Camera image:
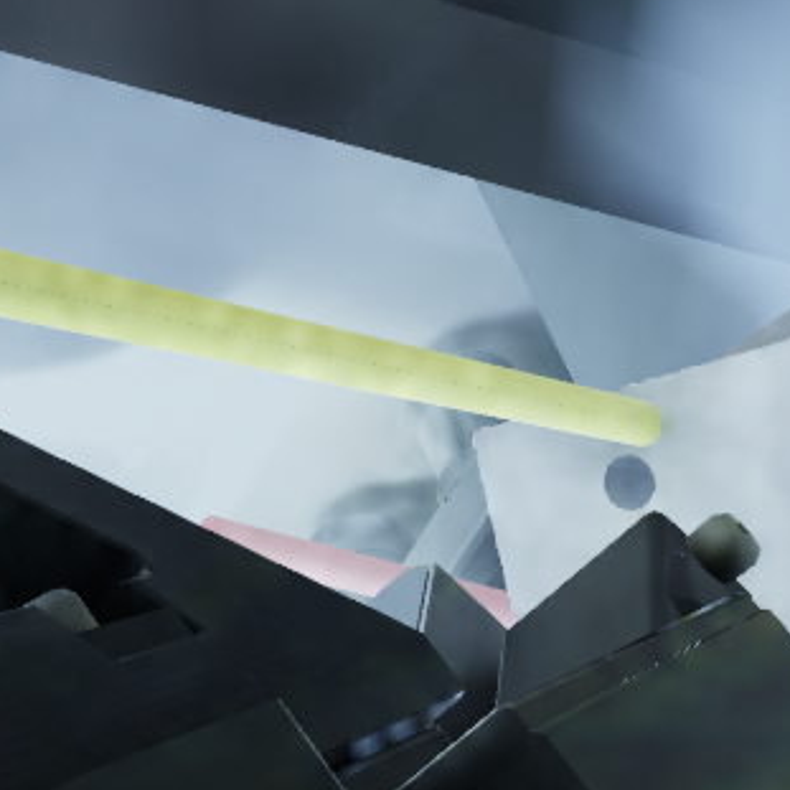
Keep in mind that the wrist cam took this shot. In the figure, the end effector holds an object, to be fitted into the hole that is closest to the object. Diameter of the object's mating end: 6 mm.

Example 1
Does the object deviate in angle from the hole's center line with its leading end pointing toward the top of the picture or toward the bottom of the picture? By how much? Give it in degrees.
down, 1°
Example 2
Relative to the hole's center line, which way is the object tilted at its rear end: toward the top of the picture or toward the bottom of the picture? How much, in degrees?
up, 1°
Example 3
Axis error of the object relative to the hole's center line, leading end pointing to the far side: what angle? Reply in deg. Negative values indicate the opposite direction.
0
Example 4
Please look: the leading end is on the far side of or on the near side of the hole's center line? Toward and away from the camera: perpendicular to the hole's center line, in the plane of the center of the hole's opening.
near side
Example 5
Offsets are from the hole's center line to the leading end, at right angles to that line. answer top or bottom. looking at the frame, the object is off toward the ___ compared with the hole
top
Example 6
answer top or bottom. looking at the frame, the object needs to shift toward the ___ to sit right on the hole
bottom
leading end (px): (640, 423)
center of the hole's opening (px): (629, 482)
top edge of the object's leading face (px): (643, 400)
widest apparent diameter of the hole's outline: 56 px
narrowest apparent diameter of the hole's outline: 51 px
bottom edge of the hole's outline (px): (626, 510)
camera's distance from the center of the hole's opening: 30.3 cm
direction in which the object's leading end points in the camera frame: [0.67, 0.21, 0.71]
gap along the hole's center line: 4.4 mm
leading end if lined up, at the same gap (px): (614, 480)
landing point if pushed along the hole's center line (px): (654, 425)
